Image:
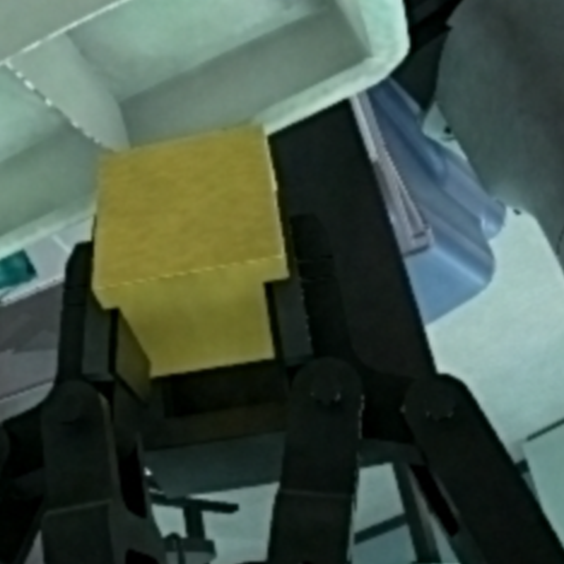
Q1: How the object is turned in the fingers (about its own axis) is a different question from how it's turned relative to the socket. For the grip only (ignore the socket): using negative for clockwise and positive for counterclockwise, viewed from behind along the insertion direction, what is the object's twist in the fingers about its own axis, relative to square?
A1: 4°
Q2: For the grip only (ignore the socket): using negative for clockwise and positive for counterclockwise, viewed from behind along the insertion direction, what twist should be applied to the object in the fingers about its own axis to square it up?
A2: -4°
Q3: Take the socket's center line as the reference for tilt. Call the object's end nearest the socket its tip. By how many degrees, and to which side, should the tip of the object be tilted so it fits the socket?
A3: 5° to the left
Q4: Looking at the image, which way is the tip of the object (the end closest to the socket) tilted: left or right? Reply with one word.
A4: right
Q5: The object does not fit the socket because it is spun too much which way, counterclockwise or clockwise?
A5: clockwise
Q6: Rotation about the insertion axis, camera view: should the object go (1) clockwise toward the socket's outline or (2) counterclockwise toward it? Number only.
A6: 2
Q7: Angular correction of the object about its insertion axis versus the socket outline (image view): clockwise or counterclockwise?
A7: counterclockwise
